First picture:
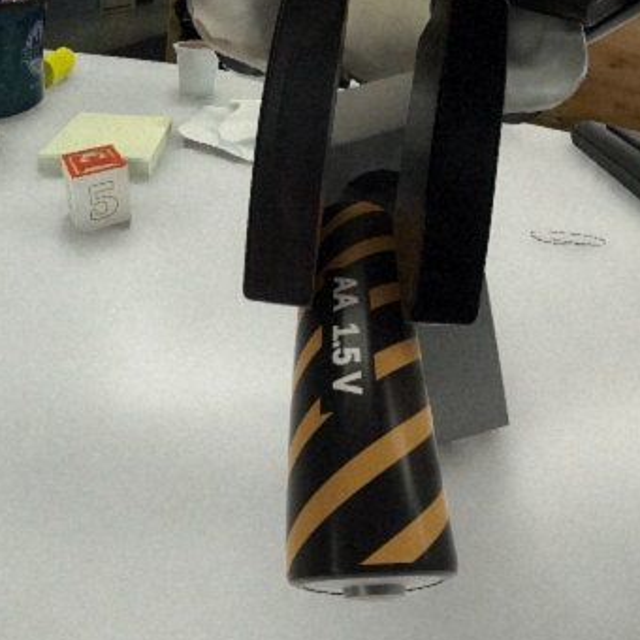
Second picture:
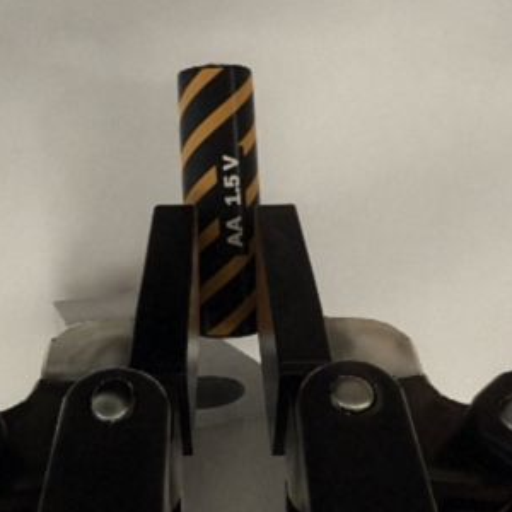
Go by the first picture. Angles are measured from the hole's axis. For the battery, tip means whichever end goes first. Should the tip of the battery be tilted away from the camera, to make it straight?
Yes
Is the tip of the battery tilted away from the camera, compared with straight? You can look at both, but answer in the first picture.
No
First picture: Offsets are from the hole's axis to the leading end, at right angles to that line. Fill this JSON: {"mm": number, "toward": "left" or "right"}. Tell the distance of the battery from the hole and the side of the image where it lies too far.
{"mm": 5.1, "toward": "left"}
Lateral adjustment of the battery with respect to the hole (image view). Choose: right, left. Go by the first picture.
Right
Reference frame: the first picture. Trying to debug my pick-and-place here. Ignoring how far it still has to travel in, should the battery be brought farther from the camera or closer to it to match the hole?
Farther
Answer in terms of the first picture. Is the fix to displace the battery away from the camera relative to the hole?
Yes
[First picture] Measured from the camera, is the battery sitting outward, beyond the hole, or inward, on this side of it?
Inward
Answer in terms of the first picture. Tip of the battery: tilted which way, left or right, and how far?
2° to the right
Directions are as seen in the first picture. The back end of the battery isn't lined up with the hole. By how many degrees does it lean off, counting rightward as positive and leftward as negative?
-2°
